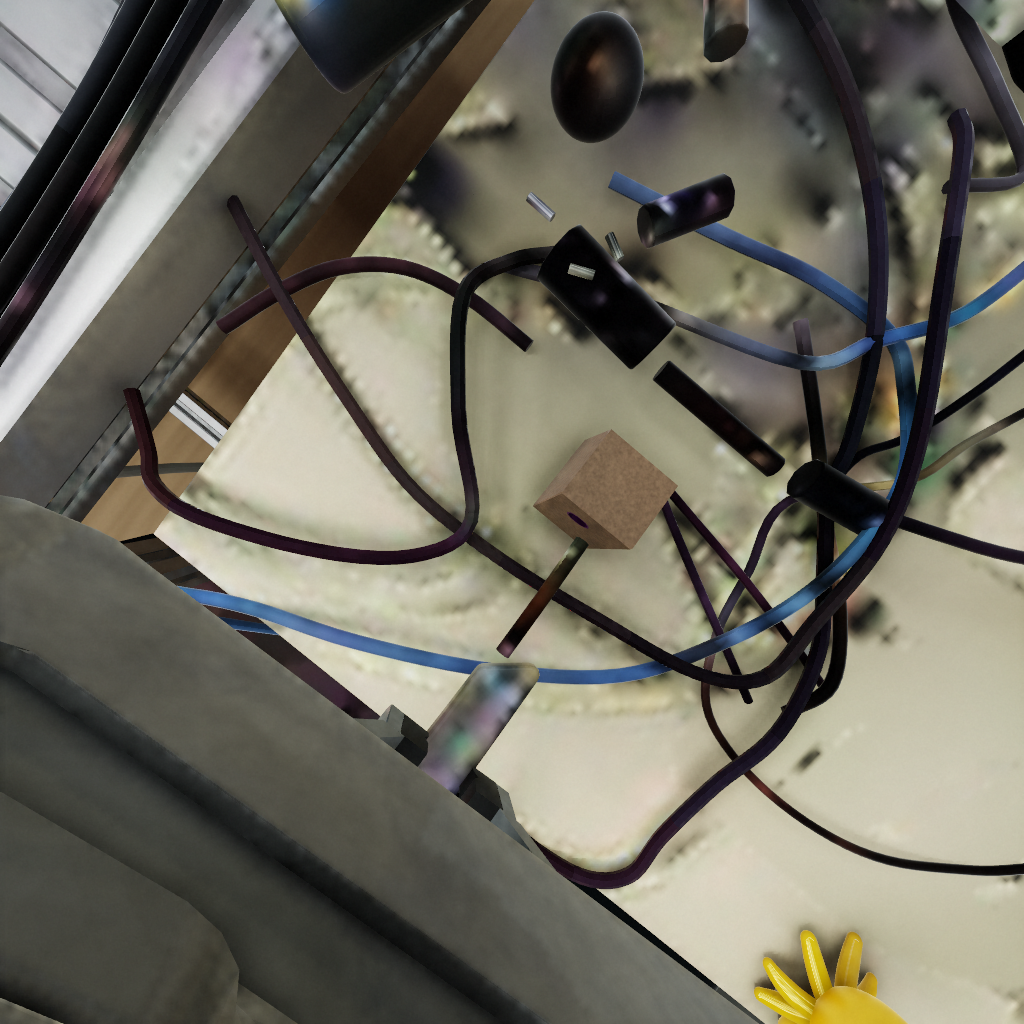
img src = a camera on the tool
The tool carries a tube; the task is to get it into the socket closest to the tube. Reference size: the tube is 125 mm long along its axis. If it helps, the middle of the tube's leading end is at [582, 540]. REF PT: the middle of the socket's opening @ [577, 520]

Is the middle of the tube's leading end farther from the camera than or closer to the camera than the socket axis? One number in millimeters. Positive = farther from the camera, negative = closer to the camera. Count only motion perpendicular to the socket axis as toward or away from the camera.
-3
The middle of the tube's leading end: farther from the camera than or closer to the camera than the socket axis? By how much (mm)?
closer, 3 mm
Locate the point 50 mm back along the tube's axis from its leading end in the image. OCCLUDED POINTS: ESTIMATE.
[491, 662]
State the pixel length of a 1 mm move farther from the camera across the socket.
0.7
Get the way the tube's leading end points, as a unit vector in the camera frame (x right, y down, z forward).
[0.62, -0.77, 0.16]
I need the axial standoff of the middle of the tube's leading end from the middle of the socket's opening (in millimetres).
5 mm
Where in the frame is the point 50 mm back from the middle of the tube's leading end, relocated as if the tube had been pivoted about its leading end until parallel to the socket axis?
[491, 662]
